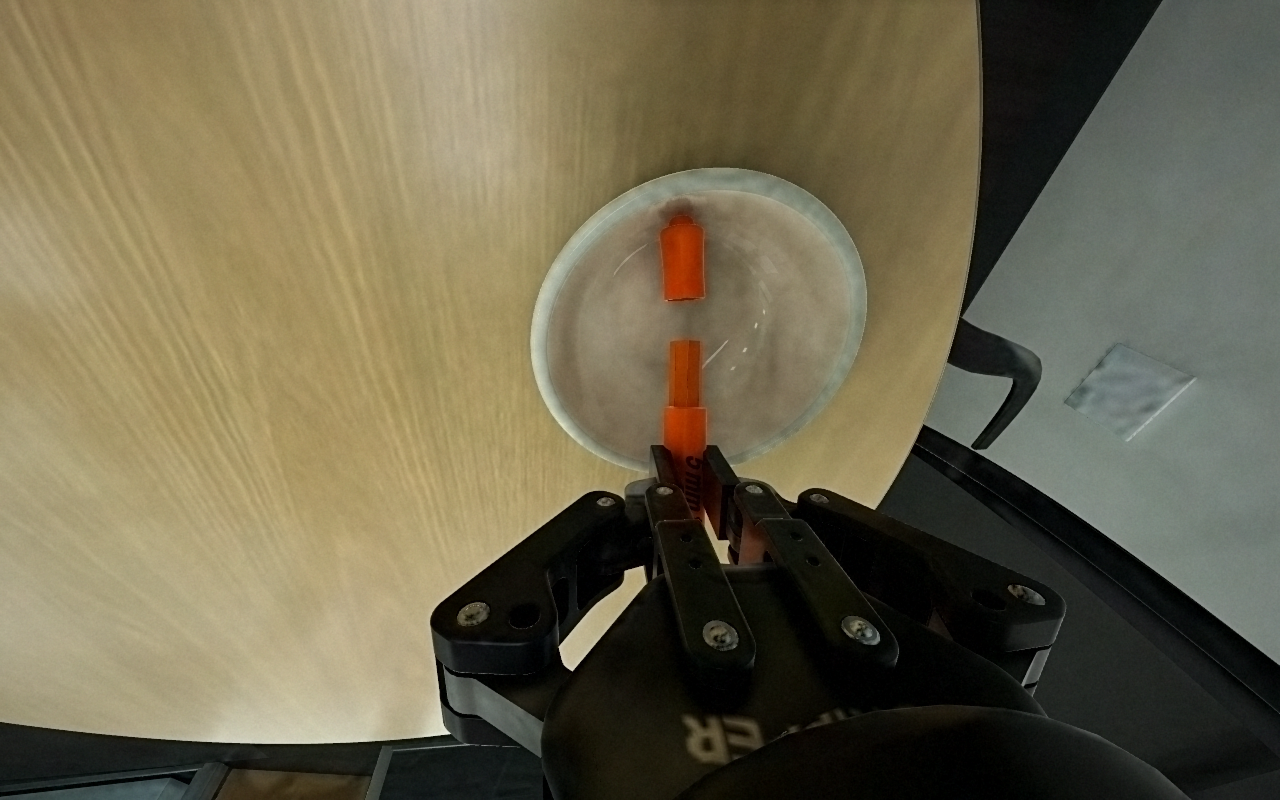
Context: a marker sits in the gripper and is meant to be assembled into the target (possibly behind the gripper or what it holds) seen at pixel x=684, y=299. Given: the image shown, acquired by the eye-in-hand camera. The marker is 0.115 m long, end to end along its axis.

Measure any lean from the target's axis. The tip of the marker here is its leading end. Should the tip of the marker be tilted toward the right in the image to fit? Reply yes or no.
no
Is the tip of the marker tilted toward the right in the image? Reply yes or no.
yes
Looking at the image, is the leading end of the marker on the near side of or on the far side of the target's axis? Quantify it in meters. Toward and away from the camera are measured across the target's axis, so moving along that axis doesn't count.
Can't tell exactly from this view: probably between 0.027 m to the near side and 0.001 m to the near side. I'd look again from closer, or from another side.
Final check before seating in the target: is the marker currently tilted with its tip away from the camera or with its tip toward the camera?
It is tilted with its tip 8° away from the camera.
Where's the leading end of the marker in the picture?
[686, 341]
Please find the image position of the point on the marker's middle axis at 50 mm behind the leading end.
[684, 462]
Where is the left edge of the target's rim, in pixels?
[667, 300]
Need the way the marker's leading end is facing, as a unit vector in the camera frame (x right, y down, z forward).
[0.01, -1.00, -0.05]
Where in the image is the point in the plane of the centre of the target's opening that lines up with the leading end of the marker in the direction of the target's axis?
[684, 297]
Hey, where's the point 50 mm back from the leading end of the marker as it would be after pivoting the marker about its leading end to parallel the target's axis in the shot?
[691, 458]
